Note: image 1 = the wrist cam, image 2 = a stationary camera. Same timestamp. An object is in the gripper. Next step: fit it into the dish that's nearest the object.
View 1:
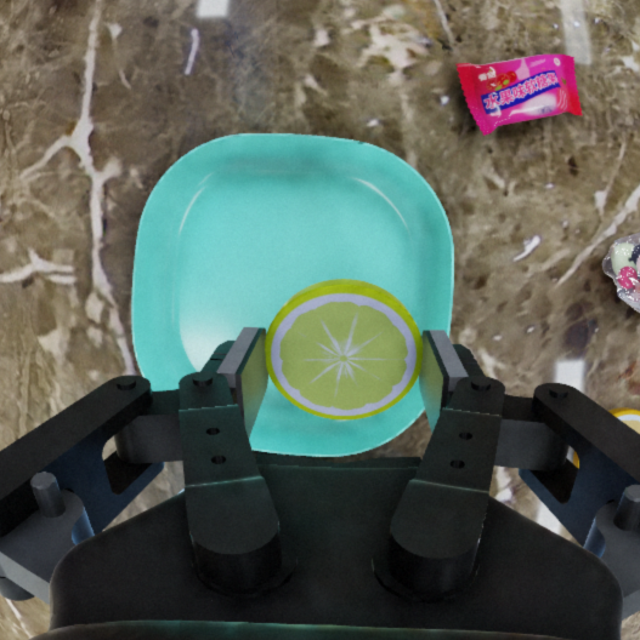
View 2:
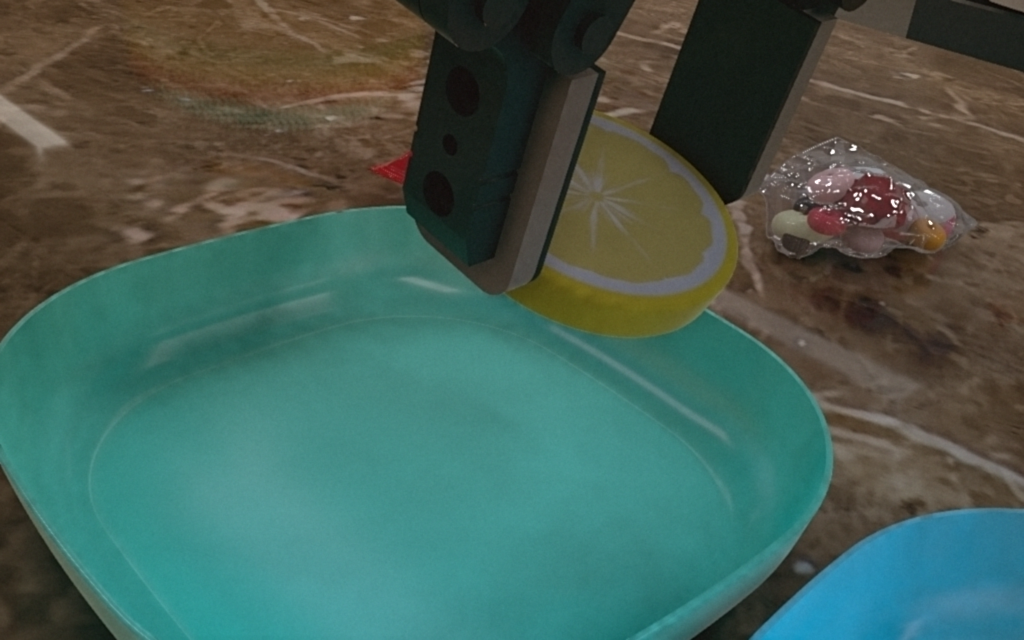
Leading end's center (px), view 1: (343, 346)
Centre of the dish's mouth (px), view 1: (285, 299)
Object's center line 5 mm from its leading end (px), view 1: (343, 353)
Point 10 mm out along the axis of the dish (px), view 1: (281, 302)
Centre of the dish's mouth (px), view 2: (418, 380)
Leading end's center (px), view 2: (579, 231)
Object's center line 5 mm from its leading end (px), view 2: (590, 209)
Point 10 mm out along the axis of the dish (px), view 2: (421, 331)
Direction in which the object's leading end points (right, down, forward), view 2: [-0.31, 0.68, 0.66]
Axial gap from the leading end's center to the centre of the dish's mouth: 28.1 mm
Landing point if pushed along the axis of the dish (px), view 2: (560, 368)
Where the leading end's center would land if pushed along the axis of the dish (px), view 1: (344, 332)

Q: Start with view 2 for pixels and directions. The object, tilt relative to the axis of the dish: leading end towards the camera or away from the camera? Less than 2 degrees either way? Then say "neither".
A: Away

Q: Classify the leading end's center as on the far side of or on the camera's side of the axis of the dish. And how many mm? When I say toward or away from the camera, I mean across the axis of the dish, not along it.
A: Far side, 8.6 mm

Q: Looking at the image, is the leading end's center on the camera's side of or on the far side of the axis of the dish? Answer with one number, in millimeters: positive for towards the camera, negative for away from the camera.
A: -8.6
